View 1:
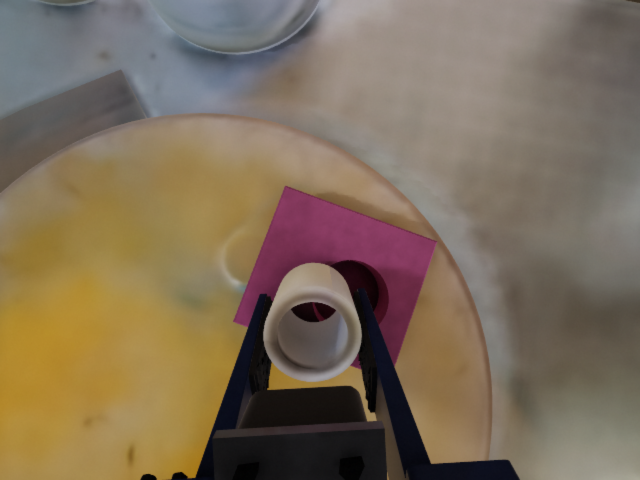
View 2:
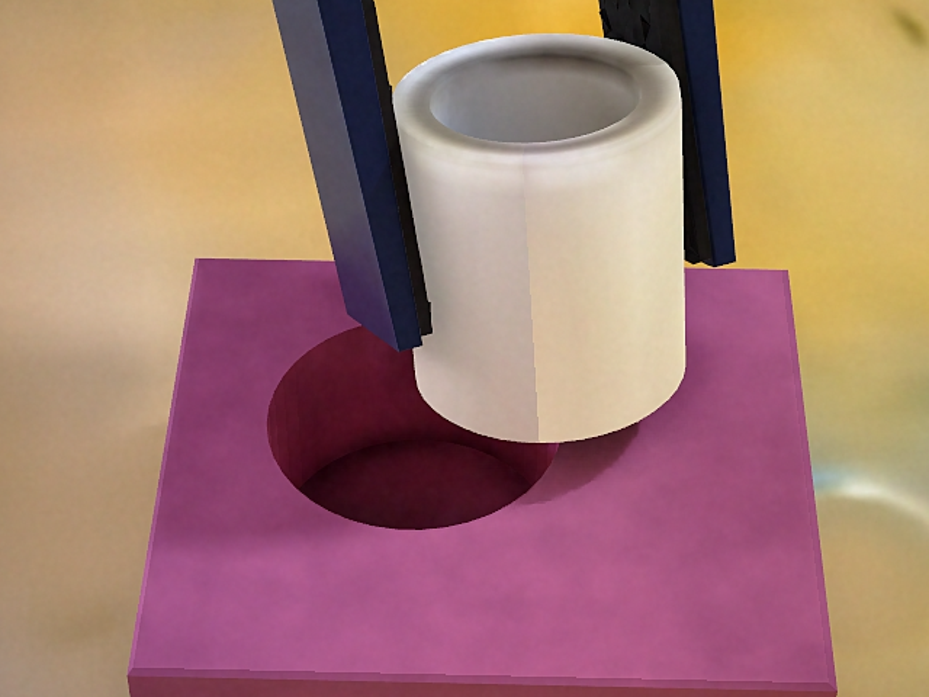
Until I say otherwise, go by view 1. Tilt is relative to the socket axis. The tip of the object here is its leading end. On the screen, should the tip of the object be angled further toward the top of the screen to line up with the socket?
No

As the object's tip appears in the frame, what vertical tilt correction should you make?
Tip tilted down

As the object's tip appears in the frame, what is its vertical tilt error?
Tip tilted up

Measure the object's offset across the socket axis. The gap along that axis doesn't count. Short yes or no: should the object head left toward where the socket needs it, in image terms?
No

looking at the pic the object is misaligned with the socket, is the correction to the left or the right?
to the right

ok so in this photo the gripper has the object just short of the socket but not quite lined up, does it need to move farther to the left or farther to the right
farther to the right

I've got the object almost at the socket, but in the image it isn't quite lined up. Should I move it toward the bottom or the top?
bottom
